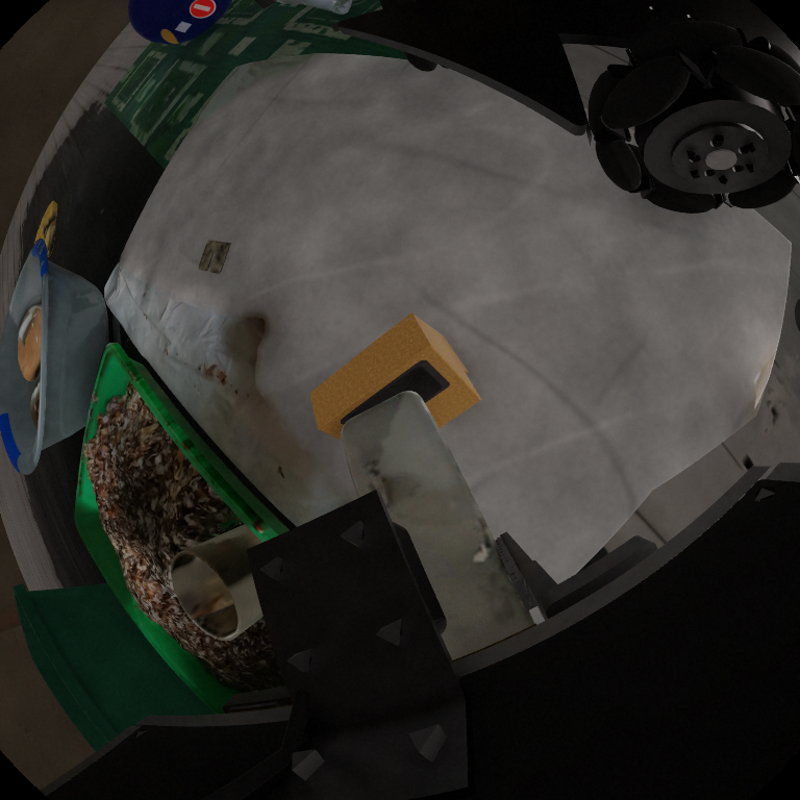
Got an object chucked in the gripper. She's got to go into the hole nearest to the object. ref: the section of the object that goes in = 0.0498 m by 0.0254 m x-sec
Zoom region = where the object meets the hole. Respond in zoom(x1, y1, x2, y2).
zoom(180, 300, 670, 790)
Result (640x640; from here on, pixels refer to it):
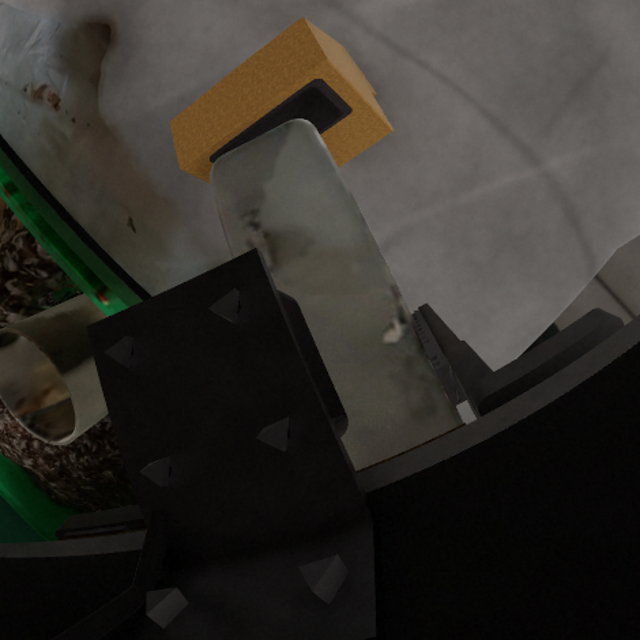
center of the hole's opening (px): (281, 134)
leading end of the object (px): (264, 151)
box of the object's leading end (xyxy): [212, 114, 314, 184]
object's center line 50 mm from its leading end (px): (304, 248)
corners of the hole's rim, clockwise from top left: (216, 155), (312, 84), (344, 114), (254, 177)
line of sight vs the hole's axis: 52°
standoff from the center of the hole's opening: 3.8 mm
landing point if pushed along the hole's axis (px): (262, 144)

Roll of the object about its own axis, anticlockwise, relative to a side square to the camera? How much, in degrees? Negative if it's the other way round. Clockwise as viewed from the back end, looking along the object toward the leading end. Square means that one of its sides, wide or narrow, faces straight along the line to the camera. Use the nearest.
9

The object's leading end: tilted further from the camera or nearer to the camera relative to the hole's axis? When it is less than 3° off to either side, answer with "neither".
neither

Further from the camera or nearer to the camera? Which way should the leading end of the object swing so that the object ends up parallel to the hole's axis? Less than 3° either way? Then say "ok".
ok

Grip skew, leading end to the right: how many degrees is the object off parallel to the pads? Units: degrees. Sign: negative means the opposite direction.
1

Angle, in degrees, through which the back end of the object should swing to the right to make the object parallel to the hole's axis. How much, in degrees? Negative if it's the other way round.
-1

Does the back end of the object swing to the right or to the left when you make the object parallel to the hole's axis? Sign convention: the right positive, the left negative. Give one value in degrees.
-1

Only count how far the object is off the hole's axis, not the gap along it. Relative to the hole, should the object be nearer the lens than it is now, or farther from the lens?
Nearer

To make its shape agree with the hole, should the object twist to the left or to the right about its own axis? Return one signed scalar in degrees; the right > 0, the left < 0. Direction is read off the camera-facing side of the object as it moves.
-14

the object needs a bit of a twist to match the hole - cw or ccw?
ccw
